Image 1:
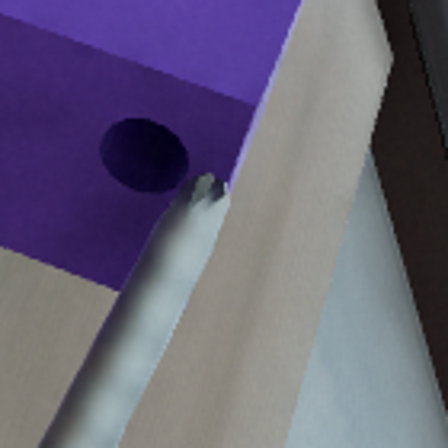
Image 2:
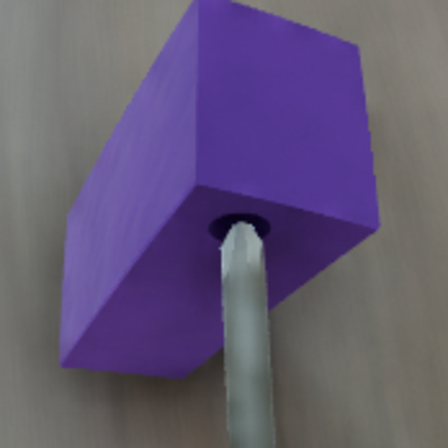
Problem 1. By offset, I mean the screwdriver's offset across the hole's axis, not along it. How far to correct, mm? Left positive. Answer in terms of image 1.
6.4 mm
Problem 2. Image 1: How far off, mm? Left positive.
-6.4 mm
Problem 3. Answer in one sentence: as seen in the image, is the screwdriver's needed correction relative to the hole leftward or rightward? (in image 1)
Its needed correction is leftward.
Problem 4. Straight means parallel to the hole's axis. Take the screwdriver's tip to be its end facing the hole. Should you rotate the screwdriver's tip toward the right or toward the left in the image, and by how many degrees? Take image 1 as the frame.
Toward the left, 3°
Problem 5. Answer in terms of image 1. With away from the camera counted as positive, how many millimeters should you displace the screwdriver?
3.5 mm
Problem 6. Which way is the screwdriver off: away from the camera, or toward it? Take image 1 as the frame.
toward
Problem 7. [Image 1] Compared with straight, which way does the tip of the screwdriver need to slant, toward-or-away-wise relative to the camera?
Away from the camera
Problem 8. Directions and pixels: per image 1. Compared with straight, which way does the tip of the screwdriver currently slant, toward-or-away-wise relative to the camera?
Toward the camera
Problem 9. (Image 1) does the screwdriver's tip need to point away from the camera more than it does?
yes
